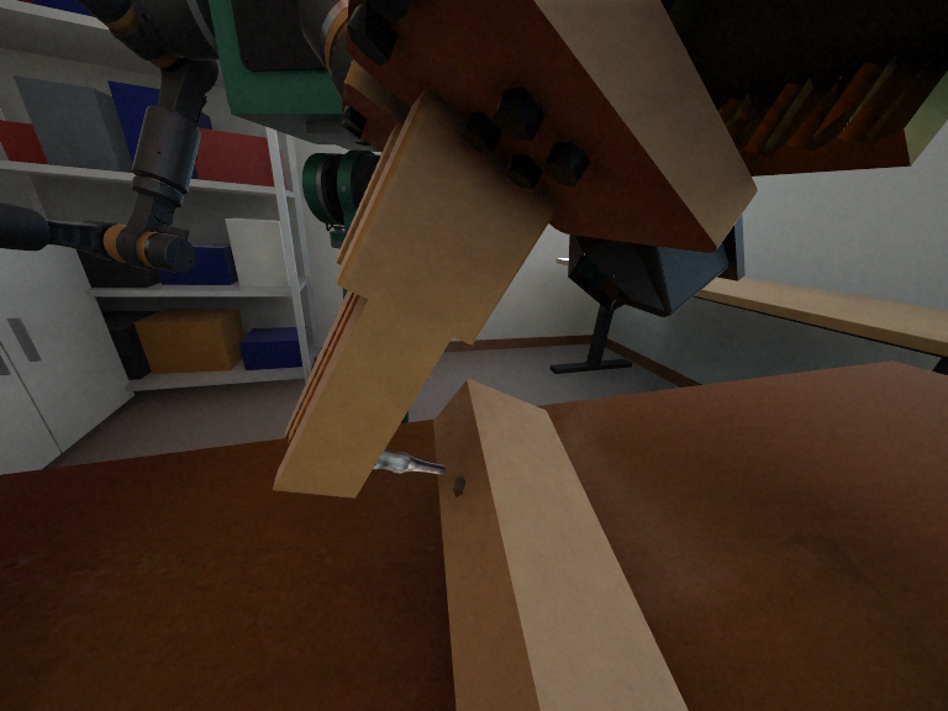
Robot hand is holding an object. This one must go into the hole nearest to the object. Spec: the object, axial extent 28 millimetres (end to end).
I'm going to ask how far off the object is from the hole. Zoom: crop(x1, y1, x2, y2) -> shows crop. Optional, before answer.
crop(370, 400, 500, 530)
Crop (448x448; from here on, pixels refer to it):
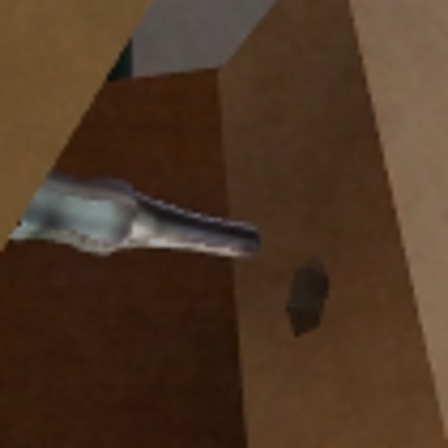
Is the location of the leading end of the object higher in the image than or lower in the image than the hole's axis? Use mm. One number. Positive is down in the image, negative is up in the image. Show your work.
Leading end at [253, 243], hole at [307, 295]
Gap along the axis ≈ 6.0 mm
Pushed straight in, it lands at [326, 260]
Its miss has a component of 38.7 px up in the image
Scale that way ≈ 15.2 px/mm
Offset = 38.7 / 15.2 = 2.5 mm
Answer: -2.5
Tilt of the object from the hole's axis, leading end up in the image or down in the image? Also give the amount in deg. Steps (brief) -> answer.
Leading end at [253, 243]
10 mm back along its center line: [121, 218]
If it were straight, that would be at [120, 211]
The difference has a component of 7.5 px down in the image
At about 16.81 px/mm, that's 7.5 / 16.81 = 0.4 mm
Its rear end leans asin(0.4 / 10) = 2° that way, so its leading end points up in the image
Answer: Up, 2°
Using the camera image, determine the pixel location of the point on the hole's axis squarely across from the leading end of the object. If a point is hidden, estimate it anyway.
[234, 279]
